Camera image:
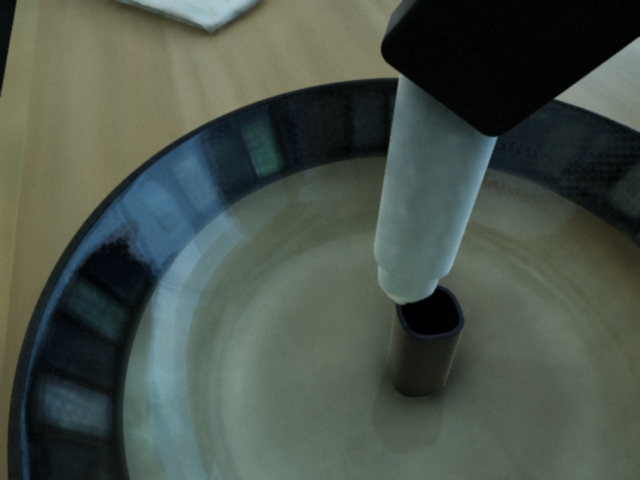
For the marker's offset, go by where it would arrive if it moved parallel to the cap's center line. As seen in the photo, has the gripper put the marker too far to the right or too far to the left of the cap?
It has put it too far to the left.

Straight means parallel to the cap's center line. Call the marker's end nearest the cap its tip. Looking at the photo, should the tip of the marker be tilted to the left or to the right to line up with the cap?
To the right.

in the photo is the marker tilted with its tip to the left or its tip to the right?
left

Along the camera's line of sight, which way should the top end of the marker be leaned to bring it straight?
Away from the camera

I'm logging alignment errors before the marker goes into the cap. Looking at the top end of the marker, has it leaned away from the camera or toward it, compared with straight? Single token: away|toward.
toward

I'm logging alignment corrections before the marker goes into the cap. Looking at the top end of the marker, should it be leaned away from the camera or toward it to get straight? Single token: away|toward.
away

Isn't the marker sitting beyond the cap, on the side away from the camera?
No

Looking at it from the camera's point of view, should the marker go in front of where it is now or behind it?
behind

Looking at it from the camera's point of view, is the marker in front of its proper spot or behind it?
front
